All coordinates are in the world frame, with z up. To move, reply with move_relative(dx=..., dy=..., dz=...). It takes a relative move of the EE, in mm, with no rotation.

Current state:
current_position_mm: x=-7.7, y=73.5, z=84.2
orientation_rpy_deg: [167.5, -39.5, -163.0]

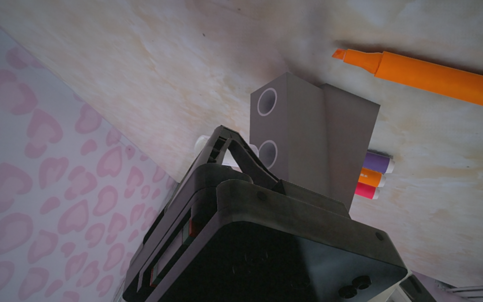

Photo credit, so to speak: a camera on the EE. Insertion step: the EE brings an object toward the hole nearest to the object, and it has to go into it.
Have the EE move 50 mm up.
move_relative(dx=0.0, dy=0.0, dz=50.0)
